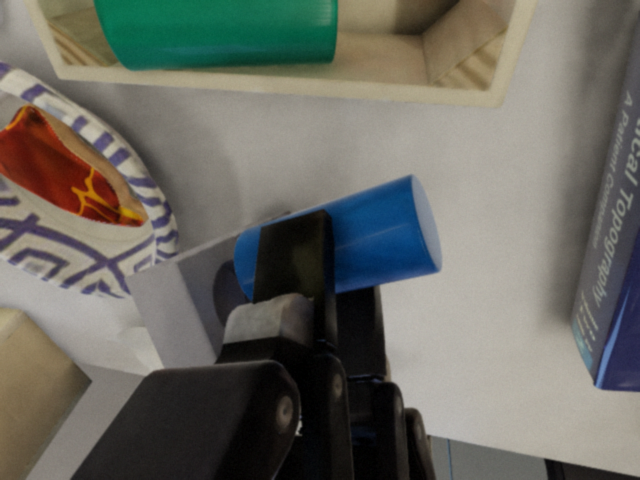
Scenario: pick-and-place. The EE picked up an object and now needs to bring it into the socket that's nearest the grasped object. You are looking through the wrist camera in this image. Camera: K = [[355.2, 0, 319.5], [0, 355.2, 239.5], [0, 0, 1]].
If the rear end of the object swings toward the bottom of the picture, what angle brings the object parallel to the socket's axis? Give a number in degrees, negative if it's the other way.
0
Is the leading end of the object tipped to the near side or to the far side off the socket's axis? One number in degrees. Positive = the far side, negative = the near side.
1
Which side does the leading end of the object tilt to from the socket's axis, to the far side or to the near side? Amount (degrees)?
far side, 1°
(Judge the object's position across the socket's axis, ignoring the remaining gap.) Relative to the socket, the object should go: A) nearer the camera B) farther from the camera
B
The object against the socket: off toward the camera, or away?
toward the camera
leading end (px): (260, 267)
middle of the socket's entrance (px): (241, 297)
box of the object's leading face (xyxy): [232, 228, 284, 307]
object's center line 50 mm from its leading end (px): (394, 231)
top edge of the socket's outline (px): (233, 259)
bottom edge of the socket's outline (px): (250, 336)
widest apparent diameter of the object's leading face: 81 px
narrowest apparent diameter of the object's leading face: 49 px
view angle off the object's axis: 54°
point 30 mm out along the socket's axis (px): (301, 284)
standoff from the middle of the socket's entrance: 25 mm
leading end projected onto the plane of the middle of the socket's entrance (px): (209, 280)
